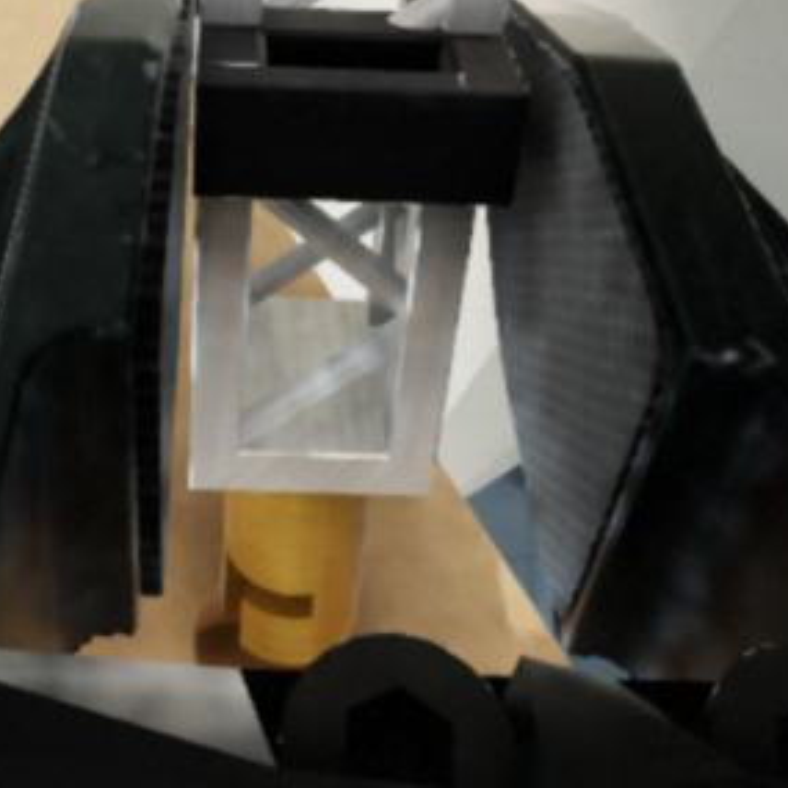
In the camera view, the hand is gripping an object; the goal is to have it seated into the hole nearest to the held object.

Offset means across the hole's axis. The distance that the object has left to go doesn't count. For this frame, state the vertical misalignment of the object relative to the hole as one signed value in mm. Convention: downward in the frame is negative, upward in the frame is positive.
+2.2 mm

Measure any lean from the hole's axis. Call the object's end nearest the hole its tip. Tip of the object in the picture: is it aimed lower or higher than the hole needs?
lower

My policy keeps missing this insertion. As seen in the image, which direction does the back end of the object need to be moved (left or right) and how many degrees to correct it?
Right, 13 degrees

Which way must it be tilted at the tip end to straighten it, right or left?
left

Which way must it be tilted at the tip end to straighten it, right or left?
left
